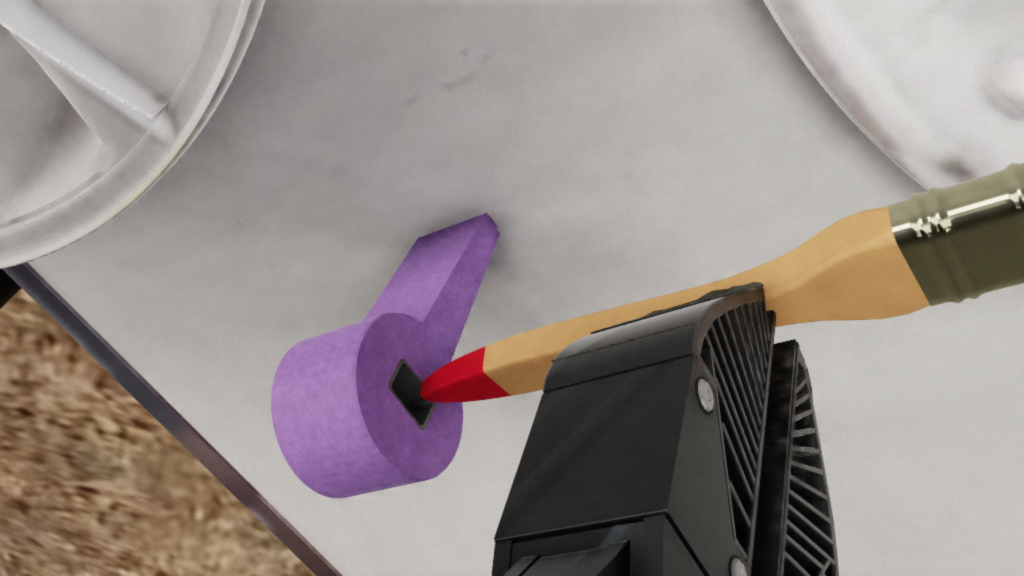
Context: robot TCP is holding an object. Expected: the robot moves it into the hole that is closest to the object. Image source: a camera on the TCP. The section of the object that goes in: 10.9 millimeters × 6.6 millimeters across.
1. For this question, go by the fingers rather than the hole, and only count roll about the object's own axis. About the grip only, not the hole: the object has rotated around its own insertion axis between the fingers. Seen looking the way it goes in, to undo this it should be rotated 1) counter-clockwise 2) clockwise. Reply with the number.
2
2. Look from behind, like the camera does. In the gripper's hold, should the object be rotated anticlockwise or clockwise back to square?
It should be rotated clockwise by 17 degrees.
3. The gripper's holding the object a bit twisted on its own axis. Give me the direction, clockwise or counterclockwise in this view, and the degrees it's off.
Counterclockwise, 17°
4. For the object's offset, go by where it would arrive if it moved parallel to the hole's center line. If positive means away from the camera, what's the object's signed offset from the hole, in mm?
+4.2 mm
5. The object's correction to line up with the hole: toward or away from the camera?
Toward
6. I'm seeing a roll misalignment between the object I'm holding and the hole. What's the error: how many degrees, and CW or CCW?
17° CCW
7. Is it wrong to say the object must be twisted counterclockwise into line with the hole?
Yes
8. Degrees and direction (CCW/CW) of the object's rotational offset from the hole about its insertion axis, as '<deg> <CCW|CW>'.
17 CCW
